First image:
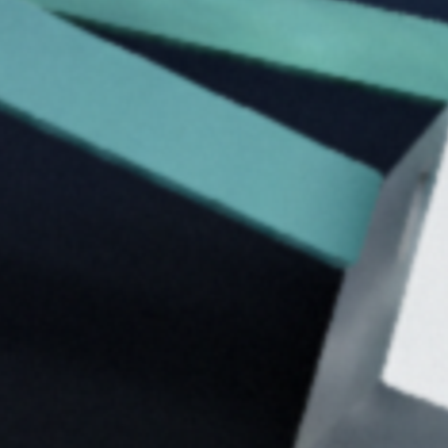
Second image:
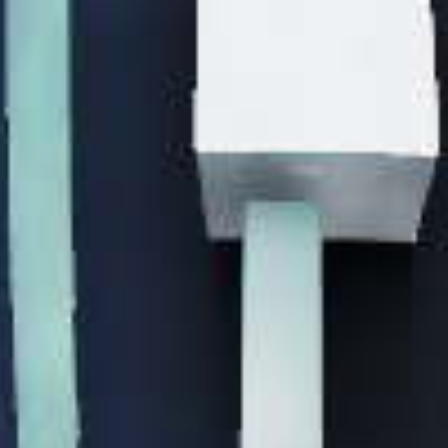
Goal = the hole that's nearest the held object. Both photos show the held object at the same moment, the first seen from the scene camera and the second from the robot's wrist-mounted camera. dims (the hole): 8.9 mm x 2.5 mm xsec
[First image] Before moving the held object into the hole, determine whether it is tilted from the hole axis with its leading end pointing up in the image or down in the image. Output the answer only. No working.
Down

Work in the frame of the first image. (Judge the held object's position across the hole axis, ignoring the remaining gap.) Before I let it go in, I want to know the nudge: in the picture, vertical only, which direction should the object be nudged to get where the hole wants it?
Up

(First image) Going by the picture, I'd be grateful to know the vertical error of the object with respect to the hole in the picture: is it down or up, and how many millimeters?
Down, 2.0 mm

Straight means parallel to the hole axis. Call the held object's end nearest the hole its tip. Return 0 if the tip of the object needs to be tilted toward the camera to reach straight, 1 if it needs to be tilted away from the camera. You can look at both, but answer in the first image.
0

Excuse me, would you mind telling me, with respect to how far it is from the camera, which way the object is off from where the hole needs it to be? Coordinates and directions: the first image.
Too far from the camera

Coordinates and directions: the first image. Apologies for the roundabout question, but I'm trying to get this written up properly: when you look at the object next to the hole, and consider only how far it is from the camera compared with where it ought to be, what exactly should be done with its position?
Move it closer to the camera

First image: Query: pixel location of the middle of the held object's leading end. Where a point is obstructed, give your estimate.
(366, 223)

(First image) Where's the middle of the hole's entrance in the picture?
(413, 212)

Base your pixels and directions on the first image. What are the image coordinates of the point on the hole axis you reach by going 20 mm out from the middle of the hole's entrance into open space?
(160, 112)

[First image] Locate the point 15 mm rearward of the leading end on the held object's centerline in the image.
(189, 139)

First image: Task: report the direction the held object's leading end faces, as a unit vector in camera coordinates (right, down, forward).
[0.85, 0.43, 0.30]

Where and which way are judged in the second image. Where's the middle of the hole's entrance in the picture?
(284, 169)

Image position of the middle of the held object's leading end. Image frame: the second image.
(282, 205)

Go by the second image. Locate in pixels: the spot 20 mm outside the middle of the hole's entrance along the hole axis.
(285, 330)

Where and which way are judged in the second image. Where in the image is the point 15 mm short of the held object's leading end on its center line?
(281, 315)

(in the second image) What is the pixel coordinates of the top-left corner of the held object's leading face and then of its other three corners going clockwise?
(244, 201), (319, 202), (319, 210), (244, 209)

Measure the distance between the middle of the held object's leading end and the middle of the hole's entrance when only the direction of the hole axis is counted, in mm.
2.1

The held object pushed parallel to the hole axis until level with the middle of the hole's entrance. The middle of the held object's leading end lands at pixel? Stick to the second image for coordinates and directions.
(282, 190)

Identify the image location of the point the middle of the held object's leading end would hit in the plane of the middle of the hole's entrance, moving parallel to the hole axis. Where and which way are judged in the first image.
(392, 233)
